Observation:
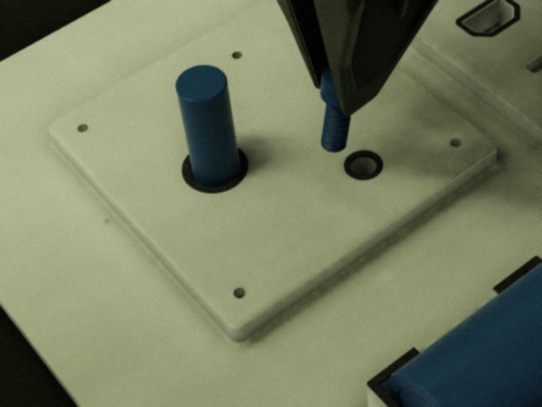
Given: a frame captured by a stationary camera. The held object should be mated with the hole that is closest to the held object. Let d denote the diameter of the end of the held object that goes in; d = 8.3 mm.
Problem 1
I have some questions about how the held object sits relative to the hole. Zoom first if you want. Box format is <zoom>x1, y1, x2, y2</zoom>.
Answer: <zoom>260, 90, 390, 220</zoom>
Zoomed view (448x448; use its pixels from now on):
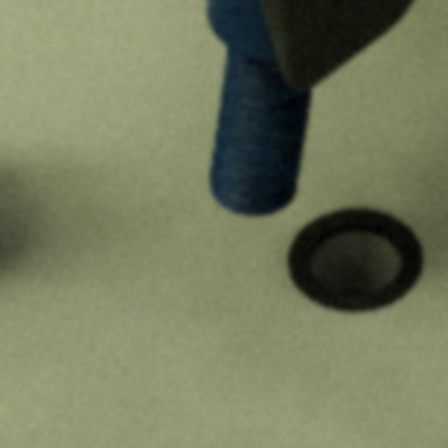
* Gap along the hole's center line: 14 mm
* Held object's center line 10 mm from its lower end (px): (263, 105)
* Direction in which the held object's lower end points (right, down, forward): [-0.06, 0.70, 0.71]
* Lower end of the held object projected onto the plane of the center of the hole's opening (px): (257, 283)
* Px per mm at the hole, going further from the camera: 8.0
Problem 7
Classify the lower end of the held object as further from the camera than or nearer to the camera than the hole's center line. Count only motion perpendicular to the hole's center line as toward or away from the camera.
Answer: Nearer
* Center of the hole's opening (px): (355, 259)
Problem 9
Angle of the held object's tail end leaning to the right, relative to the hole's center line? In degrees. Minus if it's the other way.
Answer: 8.0
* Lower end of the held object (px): (252, 186)
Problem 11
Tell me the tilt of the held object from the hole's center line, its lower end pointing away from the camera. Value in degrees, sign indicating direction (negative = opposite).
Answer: -6.6
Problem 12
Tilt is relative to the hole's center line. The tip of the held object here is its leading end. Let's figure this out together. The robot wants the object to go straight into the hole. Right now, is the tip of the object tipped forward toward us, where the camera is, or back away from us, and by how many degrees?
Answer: Forward toward us, 6.6 degrees.
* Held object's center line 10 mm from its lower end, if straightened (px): (248, 113)
